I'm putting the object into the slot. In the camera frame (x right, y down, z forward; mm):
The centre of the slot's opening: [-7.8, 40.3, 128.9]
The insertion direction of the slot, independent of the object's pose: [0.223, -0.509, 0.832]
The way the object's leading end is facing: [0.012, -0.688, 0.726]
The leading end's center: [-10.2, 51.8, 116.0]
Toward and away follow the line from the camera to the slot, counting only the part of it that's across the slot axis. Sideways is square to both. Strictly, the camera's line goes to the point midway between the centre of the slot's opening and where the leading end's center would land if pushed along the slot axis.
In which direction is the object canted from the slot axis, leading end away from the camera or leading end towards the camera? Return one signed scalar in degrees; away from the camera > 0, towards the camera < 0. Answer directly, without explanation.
-9

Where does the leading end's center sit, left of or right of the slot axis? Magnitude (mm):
Right, 2 mm

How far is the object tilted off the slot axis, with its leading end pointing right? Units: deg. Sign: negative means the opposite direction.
-15

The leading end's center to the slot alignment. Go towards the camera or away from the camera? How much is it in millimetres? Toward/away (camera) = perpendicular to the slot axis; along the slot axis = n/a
Towards, 3 mm
